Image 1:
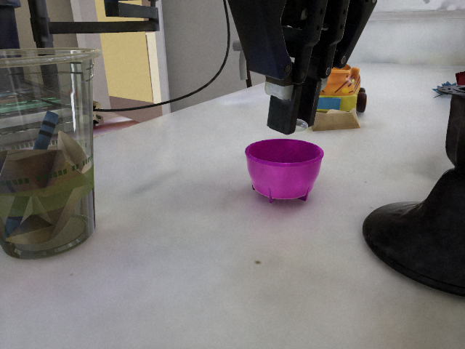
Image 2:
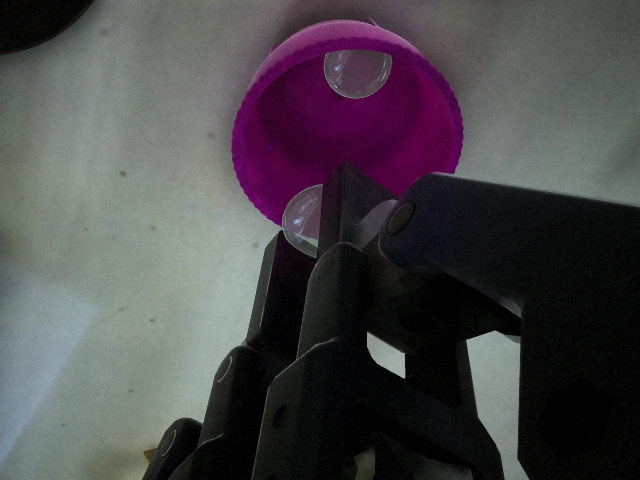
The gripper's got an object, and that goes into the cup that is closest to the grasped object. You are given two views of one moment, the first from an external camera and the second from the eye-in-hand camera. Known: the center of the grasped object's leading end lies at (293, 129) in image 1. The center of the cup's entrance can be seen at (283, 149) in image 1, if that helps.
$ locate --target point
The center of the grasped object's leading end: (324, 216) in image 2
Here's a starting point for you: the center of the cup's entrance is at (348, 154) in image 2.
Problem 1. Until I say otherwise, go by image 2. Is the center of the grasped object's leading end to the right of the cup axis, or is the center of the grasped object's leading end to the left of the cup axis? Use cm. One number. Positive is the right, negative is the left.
-0.81

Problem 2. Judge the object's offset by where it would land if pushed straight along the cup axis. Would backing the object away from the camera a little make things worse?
Yes

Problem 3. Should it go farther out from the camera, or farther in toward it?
Farther in toward the camera, 7.6 mm.
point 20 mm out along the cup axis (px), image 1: (284, 124)
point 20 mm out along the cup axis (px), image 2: (357, 201)
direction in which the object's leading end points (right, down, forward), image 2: [-0.06, -0.64, 0.76]
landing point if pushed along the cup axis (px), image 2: (321, 183)
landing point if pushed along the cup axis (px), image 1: (292, 146)
